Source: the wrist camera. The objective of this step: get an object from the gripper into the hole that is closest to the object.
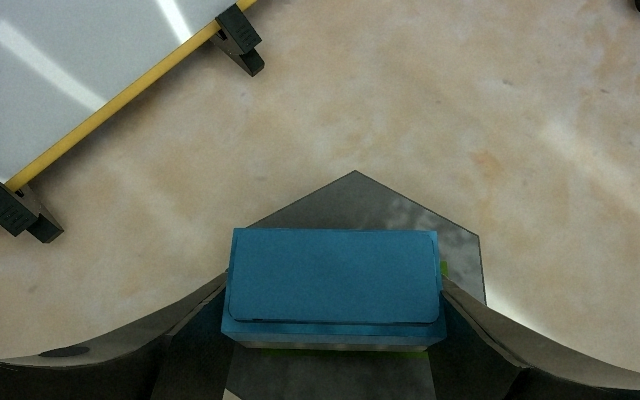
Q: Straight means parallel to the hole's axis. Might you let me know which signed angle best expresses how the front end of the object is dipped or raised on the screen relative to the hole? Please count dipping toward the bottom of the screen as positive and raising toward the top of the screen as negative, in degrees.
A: +7°

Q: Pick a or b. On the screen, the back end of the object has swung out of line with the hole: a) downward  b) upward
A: b

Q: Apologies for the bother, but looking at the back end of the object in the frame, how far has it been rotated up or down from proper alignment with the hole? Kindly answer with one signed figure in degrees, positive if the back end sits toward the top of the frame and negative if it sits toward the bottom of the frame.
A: +7°

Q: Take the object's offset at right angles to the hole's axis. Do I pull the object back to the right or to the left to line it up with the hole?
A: right
